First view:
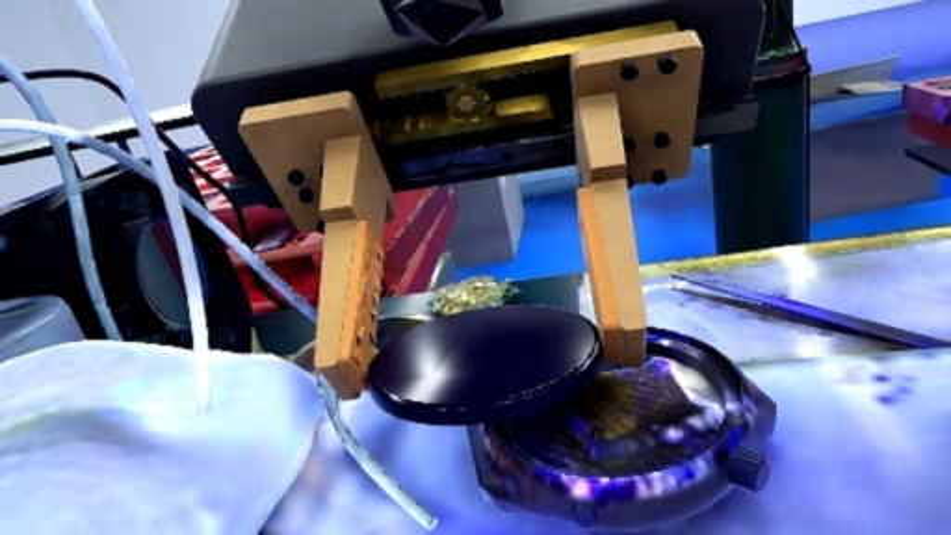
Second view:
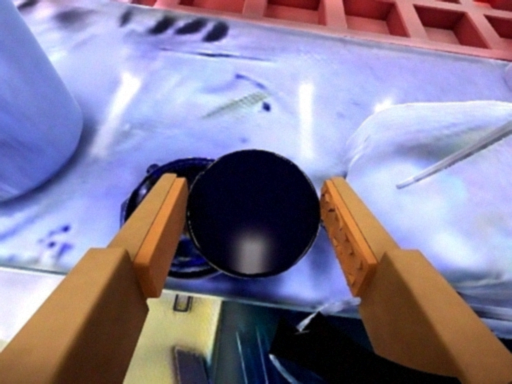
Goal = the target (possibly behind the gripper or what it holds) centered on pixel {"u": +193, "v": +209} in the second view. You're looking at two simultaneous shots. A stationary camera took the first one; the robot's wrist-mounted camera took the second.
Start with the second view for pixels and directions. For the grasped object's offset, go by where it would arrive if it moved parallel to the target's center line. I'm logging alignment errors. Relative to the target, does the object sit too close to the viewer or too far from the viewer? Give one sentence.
It sits too close to the viewer.

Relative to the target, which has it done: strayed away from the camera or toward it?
toward

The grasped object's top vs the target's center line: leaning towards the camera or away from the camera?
Towards

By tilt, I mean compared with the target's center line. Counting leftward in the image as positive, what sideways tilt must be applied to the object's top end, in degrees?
-3°

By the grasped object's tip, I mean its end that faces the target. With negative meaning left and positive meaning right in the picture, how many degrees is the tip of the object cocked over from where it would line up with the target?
3°

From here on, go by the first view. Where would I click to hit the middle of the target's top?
(609, 397)

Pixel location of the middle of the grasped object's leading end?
(485, 360)

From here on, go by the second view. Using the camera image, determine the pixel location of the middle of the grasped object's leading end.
(253, 209)

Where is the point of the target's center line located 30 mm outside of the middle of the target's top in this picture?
(177, 161)

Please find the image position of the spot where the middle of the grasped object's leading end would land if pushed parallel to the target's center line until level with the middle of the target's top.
(251, 219)

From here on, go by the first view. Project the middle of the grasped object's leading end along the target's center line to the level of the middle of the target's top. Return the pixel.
(495, 402)
